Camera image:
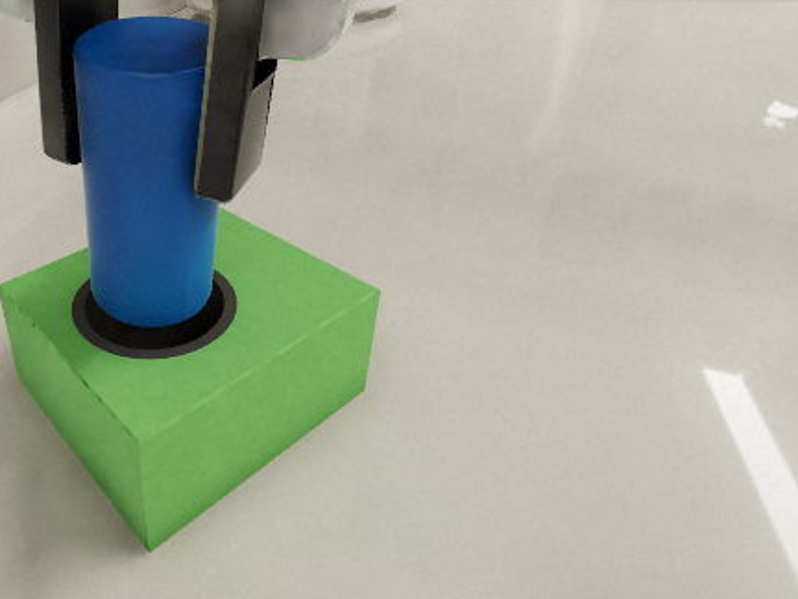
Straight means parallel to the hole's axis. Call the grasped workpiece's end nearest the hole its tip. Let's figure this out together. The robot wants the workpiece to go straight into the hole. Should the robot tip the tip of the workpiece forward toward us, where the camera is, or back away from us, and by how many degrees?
Forward toward us, 8 degrees.

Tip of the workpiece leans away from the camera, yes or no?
Yes

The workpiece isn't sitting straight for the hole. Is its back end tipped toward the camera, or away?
Toward

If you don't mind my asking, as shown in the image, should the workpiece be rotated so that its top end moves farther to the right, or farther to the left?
Its top end should move 3° farther to the left.

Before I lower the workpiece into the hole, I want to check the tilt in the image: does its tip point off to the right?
No
